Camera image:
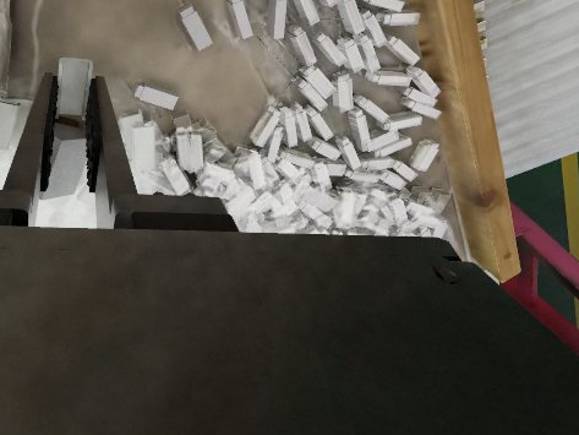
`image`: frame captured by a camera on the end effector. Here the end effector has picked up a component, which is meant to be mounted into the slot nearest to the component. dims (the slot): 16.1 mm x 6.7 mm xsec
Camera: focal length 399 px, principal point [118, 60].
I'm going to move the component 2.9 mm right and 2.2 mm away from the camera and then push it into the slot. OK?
Not yet. That move goes the wrong way. Tilt the component's tail end 10° right and 17° away from the camera, pivoting on its leading end. Shift the component 2.9 mm left and 2.2 mm away from the camera. Then guide it straight in.
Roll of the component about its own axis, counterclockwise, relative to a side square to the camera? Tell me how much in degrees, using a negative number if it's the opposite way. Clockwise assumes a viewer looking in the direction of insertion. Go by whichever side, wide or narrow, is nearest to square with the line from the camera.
+2
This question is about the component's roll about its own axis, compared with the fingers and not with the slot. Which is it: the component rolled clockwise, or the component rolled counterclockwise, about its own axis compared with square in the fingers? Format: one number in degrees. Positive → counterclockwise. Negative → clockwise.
0
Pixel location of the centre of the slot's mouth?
[62, 120]
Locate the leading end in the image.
[70, 115]
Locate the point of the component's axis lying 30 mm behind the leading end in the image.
[75, 64]
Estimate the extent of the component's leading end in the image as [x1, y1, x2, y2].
[54, 111, 85, 120]
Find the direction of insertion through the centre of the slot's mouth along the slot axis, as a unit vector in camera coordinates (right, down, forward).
[-0.33, 0.90, 0.30]
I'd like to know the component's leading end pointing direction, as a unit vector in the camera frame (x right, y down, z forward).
[-0.15, 0.81, 0.57]
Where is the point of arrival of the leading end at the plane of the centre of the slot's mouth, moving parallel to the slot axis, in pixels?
[67, 124]
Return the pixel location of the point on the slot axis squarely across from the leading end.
[65, 111]
